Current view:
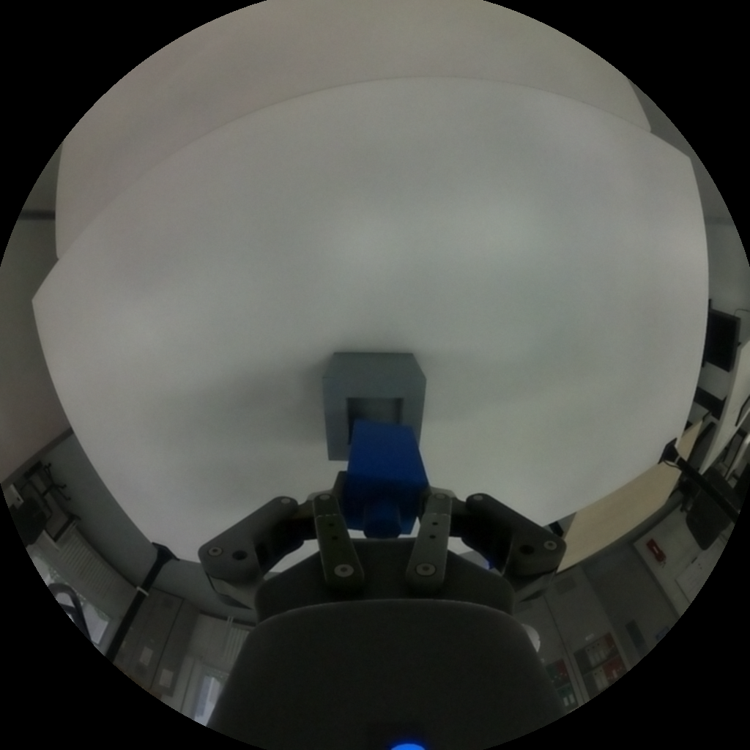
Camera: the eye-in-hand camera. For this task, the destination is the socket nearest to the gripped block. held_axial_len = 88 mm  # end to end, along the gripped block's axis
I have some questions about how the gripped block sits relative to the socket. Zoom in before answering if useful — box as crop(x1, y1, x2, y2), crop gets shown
crop(240, 360, 470, 590)
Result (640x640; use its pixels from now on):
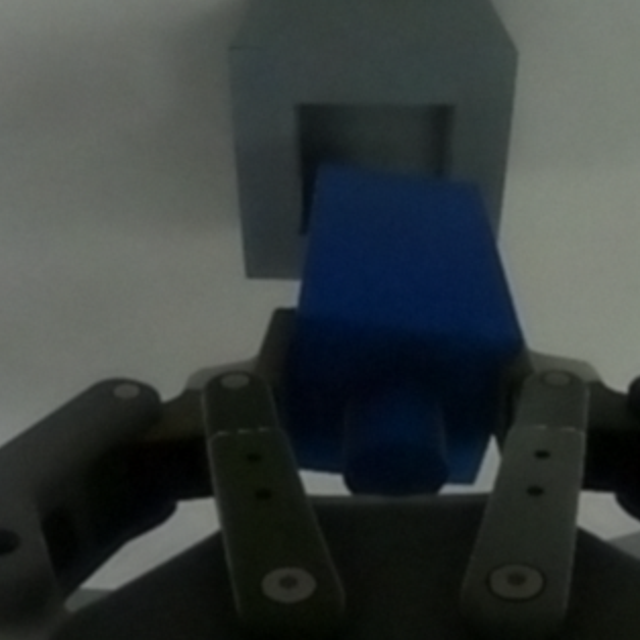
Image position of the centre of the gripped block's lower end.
[387, 242]
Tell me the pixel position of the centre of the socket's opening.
[373, 173]
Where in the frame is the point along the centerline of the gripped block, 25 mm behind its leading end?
[389, 291]
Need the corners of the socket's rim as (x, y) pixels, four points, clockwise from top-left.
[293, 102], [455, 104], [445, 236], [298, 236]
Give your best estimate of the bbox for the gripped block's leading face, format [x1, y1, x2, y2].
[301, 161, 480, 313]
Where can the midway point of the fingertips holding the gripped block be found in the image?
[391, 341]
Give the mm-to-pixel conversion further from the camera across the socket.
2.6
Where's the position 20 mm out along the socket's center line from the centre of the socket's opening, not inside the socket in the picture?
[374, 207]
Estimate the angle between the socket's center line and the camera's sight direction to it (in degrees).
31
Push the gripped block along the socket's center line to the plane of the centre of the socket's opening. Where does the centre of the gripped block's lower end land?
[384, 173]
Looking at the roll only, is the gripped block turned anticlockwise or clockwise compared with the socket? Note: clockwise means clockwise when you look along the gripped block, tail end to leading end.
clockwise
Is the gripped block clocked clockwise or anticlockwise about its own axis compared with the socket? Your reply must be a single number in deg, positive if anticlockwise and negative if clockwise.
-8
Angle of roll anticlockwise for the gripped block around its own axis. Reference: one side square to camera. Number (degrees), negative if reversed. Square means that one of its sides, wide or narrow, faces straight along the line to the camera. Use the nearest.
-11
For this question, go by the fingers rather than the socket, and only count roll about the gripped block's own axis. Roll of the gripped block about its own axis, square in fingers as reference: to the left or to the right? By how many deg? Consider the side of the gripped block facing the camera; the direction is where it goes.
9° right
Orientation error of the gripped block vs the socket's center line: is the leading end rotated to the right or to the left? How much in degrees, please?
1° right
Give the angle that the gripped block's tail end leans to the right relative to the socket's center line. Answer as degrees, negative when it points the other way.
-1
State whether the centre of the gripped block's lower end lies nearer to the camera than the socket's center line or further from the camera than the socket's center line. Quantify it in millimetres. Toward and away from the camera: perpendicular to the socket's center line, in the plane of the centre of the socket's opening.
0.2 mm nearer
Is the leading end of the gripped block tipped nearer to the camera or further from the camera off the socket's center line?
further
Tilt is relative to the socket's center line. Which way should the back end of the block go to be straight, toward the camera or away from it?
Away from the camera, by 6°.
